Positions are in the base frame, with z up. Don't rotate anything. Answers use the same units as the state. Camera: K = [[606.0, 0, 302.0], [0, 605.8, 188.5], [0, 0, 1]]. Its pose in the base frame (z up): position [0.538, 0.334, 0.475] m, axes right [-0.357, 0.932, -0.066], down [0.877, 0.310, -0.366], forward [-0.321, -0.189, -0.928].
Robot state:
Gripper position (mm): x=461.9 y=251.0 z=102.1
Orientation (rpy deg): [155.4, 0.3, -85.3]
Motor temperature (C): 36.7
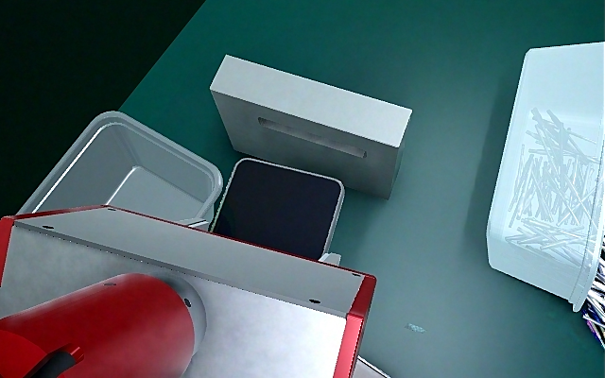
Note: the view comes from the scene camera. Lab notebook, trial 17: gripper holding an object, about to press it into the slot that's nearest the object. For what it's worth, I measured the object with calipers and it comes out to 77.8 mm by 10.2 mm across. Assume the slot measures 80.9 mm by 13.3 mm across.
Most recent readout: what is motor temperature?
36.7 C
